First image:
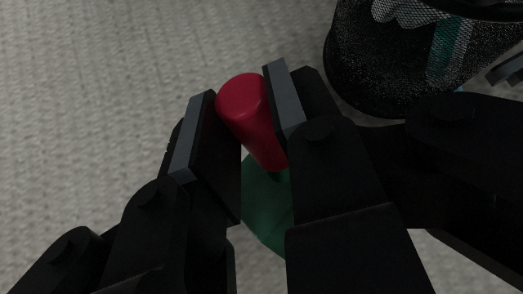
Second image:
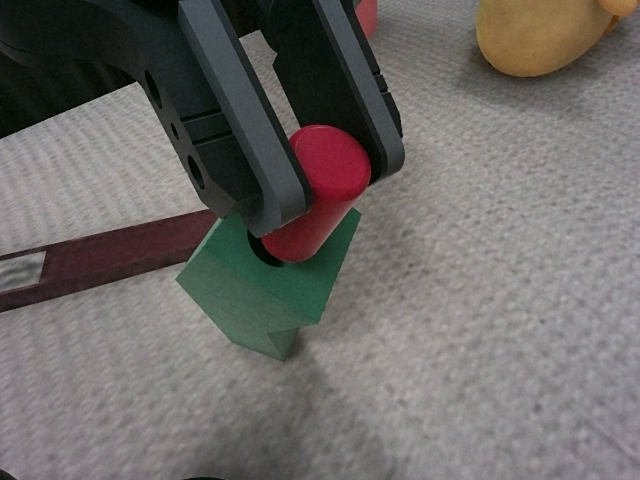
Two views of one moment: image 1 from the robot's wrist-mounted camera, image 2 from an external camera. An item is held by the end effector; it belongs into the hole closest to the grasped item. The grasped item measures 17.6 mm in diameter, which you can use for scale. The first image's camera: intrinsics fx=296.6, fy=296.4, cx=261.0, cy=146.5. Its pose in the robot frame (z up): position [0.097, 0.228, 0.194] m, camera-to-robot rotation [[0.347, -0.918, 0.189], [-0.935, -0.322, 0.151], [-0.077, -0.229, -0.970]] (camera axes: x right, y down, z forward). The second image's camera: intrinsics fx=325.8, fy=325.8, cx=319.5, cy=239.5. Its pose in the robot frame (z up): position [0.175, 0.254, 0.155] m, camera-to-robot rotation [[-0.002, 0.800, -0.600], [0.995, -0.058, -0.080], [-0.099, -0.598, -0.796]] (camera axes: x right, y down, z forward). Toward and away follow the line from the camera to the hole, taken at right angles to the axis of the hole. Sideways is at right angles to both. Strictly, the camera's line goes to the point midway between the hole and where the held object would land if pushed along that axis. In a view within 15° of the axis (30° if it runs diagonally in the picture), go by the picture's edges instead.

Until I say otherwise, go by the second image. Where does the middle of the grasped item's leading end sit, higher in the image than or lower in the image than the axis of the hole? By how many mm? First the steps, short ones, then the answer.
Leading end at (290, 234), hole at (277, 236)
Gap along the axis ≈ 5.2 mm
Pushed straight in, it lands at (281, 240)
Its miss has a component of 5.6 px down in the image
Scale that way ≈ 3.43 px/mm
Offset = 5.6 / 3.43 = 1.6 mm
Answer: lower, 1.6 mm

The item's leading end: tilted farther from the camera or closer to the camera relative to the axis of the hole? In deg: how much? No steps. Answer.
farther, 7°

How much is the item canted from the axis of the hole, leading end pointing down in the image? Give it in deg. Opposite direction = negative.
13
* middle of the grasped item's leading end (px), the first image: (279, 152)
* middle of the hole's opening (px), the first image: (287, 162)
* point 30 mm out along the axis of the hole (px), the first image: (242, 110)
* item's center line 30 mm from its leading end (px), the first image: (245, 103)
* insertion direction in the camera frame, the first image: [0.55, 0.59, 0.60]
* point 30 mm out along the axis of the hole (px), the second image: (336, 194)
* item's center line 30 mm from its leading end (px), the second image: (324, 171)
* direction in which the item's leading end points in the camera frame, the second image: [-0.31, 0.41, 0.86]
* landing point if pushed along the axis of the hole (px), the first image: (285, 160)

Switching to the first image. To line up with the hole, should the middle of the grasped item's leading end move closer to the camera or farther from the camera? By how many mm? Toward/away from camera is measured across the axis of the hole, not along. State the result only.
closer, 1.7 mm

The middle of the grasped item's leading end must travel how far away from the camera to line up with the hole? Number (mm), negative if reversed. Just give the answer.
-1.7

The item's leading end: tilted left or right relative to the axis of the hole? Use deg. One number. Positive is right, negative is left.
-5

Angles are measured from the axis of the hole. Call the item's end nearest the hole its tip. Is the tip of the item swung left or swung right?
It's swung left.
